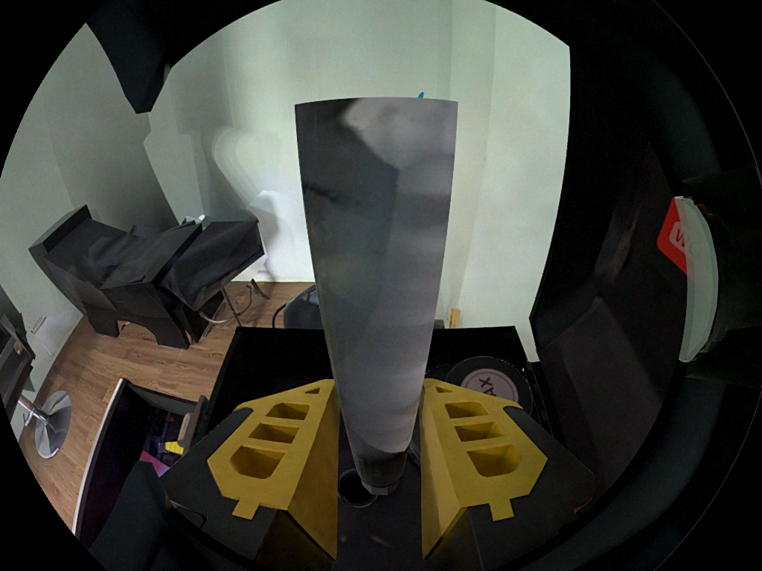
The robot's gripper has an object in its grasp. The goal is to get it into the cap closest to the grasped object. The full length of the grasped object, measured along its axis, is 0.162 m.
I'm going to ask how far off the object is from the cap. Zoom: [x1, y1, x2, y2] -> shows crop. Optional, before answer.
[320, 380, 470, 530]
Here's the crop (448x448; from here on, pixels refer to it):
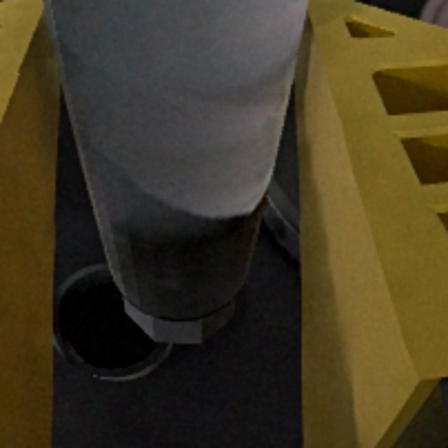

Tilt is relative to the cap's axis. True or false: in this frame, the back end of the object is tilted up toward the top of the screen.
True

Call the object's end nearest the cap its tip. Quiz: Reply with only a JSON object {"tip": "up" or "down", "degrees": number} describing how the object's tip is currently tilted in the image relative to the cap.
{"tip": "down", "degrees": 13.8}

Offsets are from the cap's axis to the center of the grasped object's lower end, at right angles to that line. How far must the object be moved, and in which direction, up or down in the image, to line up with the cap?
2.7 mm down

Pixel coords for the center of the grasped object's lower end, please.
(180, 296)

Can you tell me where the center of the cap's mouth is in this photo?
(110, 319)

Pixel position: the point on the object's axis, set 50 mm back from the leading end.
(177, 167)

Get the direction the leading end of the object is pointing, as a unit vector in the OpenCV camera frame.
[0.01, 0.89, 0.46]

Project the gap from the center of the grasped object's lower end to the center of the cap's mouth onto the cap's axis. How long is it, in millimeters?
Can't tell exactly when looking along the axis: about 17 to 36 mm. A look from the side would help.

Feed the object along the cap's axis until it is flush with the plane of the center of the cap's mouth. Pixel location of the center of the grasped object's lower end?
(182, 308)

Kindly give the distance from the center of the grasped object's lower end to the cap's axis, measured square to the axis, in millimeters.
14.9 mm
